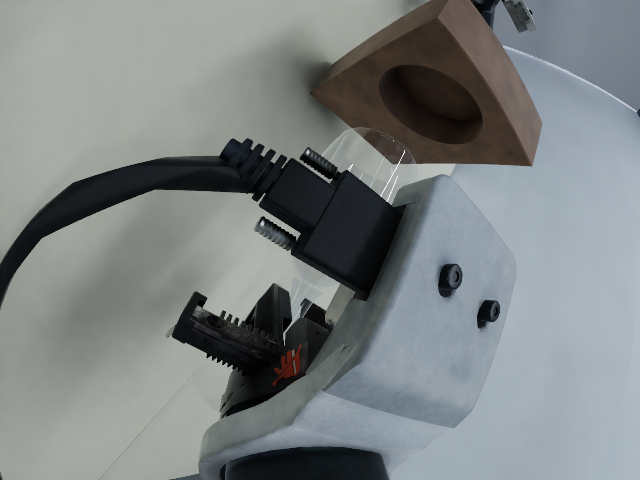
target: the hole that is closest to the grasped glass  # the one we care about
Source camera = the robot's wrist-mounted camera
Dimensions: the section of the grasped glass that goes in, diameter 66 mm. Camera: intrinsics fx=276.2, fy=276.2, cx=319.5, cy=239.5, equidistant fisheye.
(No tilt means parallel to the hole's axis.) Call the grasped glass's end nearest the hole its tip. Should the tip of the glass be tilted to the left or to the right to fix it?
The tip should be tilted to the right.
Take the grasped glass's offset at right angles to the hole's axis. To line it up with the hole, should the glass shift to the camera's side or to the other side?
the camera's side
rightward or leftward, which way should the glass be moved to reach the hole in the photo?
rightward
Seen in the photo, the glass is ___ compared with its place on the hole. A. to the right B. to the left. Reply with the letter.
B
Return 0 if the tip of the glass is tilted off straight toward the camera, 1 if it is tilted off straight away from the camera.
1
